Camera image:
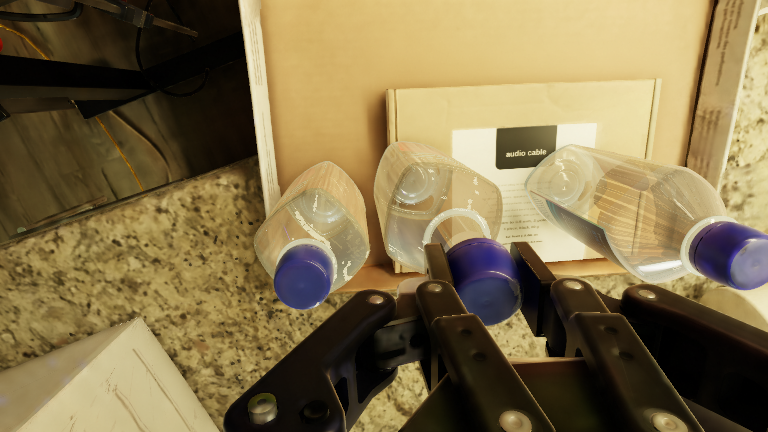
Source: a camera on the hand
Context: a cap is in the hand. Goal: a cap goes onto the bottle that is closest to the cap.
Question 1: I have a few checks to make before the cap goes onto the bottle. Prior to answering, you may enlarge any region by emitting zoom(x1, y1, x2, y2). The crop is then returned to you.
zoom(410, 200, 530, 320)
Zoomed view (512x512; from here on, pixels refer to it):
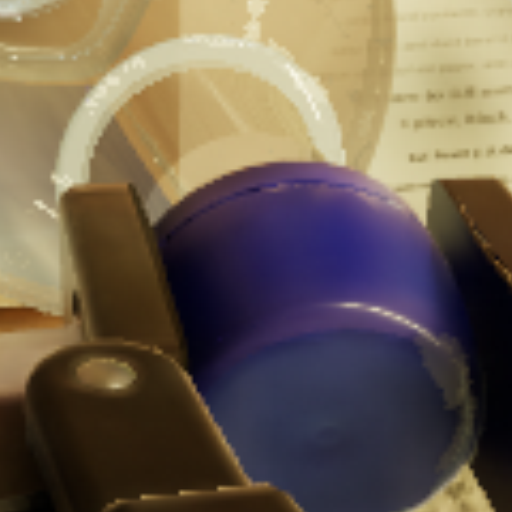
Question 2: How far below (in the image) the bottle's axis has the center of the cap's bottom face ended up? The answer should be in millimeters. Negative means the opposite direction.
-0.2
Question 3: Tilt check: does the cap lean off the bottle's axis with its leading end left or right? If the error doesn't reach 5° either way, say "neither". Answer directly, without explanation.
neither
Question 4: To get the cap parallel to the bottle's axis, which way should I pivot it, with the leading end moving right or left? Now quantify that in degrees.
Left, 4°
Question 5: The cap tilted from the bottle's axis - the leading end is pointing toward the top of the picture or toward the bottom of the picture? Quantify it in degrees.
Up, 15°
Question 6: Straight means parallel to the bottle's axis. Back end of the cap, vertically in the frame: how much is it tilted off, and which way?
15°, down
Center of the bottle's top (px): (245, 238)
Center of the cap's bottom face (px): (277, 279)
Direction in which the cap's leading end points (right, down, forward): [-0.01, -0.53, 0.85]
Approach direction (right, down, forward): [-0.08, -0.28, 0.96]
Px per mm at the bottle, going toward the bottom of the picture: 9.0
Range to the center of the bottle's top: 18.1 cm
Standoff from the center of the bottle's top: 10.9 mm
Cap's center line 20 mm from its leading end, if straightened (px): (345, 372)
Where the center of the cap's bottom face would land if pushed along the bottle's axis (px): (246, 236)
